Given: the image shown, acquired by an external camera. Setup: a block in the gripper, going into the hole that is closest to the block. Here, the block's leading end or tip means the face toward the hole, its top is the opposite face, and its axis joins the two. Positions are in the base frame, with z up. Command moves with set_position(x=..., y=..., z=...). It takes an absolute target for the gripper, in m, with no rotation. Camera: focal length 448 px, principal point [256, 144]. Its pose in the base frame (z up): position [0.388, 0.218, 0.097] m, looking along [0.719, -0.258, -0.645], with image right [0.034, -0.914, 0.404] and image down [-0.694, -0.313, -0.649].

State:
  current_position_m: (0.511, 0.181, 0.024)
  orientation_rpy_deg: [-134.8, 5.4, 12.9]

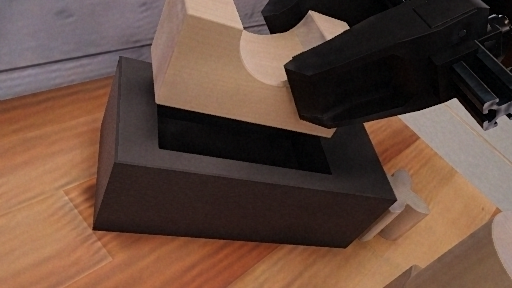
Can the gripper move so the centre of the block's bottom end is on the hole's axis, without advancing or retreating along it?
set_position(x=0.512, y=0.174, z=0.024)
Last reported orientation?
[-134.8, 5.4, 12.9]
